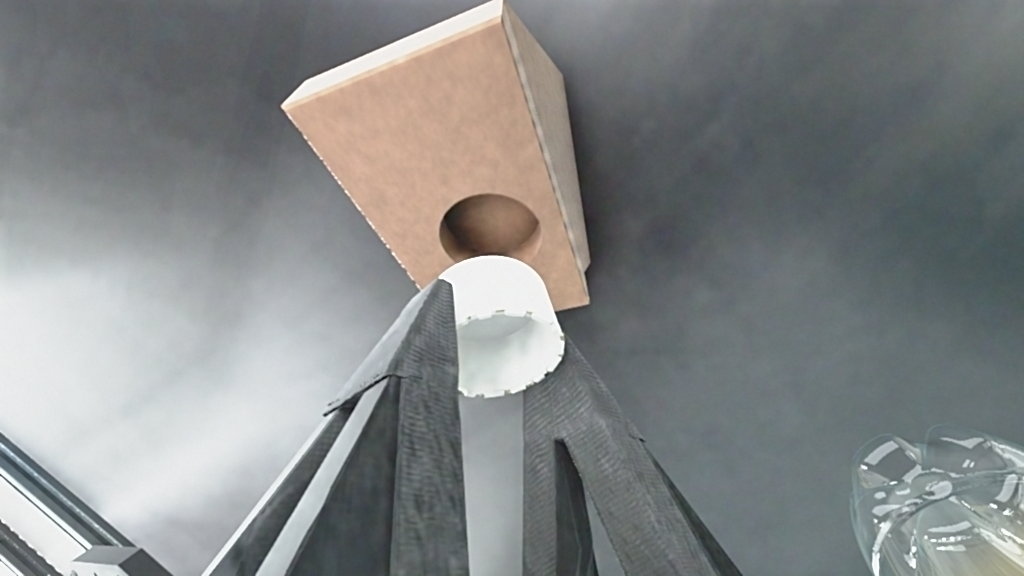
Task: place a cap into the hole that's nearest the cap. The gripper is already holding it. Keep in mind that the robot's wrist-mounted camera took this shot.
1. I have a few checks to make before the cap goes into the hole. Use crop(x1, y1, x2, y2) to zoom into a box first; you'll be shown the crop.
crop(390, 130, 690, 430)
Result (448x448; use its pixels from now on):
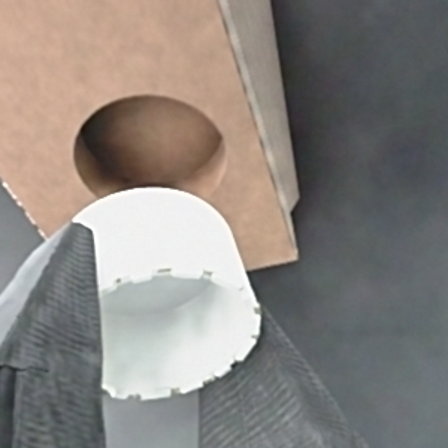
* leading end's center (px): [143, 254]
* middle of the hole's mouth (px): [150, 160]
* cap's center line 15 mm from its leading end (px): [156, 324]
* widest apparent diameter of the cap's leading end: 176 px
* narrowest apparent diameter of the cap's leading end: 124 px
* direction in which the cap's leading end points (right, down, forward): [-0.17, -0.68, 0.71]
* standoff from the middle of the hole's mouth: 27 mm
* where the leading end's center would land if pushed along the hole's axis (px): [149, 153]
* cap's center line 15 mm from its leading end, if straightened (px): [139, 329]

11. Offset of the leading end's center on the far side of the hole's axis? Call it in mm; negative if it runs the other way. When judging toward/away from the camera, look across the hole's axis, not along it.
-2

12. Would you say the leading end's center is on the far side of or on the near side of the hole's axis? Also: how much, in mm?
near side, 2 mm

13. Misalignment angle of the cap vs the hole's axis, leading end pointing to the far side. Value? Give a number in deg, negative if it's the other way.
4

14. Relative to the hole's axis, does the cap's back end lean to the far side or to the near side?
near side

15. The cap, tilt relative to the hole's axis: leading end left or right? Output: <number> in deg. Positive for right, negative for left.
-10
